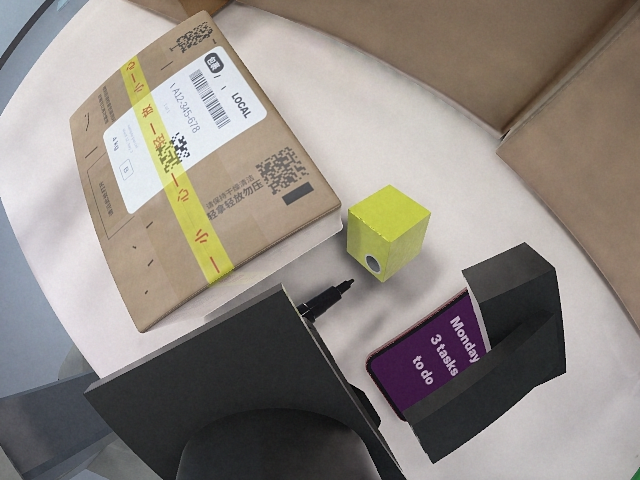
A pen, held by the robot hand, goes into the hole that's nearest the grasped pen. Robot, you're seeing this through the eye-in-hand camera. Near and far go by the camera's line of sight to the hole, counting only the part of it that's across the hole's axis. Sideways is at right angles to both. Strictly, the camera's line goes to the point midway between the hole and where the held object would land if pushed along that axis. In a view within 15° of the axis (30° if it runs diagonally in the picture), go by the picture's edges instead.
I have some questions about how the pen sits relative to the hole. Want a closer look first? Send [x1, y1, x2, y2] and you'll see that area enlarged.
[300, 230, 400, 330]
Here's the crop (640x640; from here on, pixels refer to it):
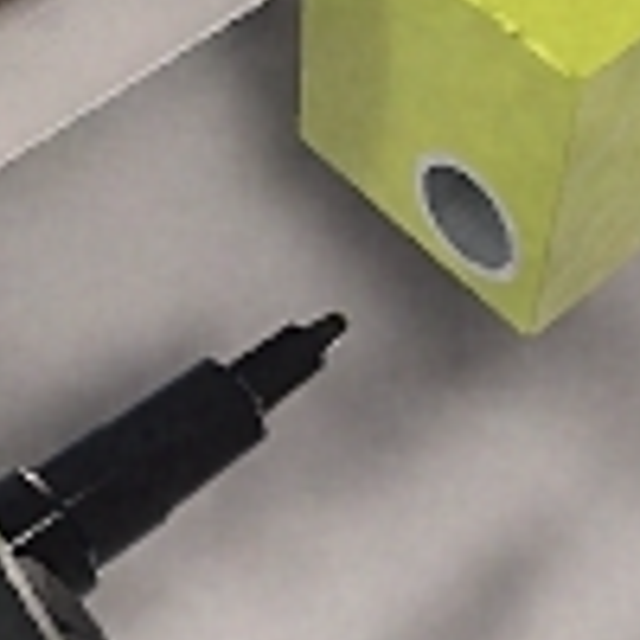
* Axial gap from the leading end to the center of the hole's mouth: 15.1 mm
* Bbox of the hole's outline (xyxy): [423, 164, 510, 269]
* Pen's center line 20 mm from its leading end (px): [192, 429]
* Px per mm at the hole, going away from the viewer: 4.7
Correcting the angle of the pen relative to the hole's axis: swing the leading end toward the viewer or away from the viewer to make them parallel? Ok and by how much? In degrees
0 degrees
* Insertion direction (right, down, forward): [0.78, -0.49, 0.39]
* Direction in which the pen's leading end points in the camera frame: [0.78, -0.50, 0.38]
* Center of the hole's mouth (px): [466, 217]
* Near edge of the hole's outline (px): [490, 199]
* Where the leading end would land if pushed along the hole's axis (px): [456, 235]
